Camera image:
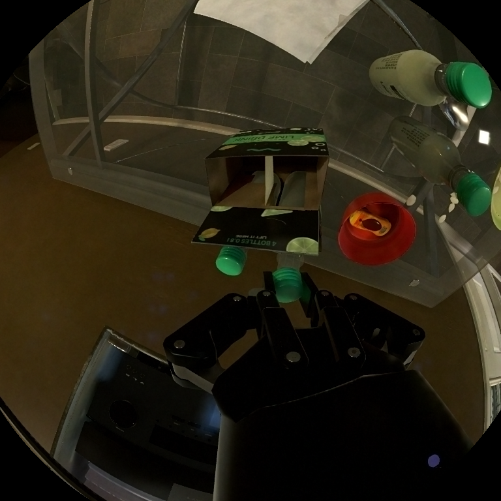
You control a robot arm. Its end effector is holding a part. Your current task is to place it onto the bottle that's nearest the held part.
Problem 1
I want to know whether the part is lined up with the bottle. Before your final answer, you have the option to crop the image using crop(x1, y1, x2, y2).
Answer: crop(230, 220, 330, 320)
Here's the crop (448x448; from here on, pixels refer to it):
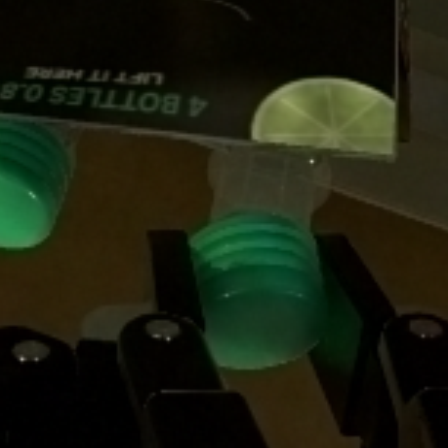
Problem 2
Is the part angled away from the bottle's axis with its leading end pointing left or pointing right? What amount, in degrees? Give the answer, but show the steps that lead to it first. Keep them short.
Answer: Leading end at (248, 257)
10 mm back along its center line: (253, 301)
If it were straight, that would be at (239, 302)
The difference has a component of 14.1 px right
At about 5.65 px/mm, that's 14.1 / 5.65 = 2.5 mm
Its back end leans asin(2.5 / 10) = 14° that way, so its leading end points left
So: Left, 14 degrees
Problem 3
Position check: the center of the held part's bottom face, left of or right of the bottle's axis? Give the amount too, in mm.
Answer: Left, 1.1 mm
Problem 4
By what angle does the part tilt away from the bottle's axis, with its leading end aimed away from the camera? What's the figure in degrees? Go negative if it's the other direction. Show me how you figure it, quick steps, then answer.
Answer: Leading end at (248, 257)
10 mm back along its center line: (253, 301)
If it were straight, that would be at (239, 302)
The difference has a component of 2.0 px towards the camera
At about 3.09 px/mm, that's 2.0 / 3.09 = 0.6 mm
Its back end leans asin(0.6 / 10) = 3° that way, so its leading end points away from the camera
So: +3
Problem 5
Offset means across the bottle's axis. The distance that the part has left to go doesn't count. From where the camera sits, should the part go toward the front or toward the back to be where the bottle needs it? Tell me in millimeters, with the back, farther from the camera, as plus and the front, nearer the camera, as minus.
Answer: +4.5 mm
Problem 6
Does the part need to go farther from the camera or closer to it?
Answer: Farther from the camera, by 4.5 mm.
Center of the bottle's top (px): (258, 236)
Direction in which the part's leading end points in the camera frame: [0.01, -0.69, 0.73]
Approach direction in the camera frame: [0.26, -0.71, 0.65]
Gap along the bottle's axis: 8.6 mm
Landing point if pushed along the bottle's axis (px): (255, 221)
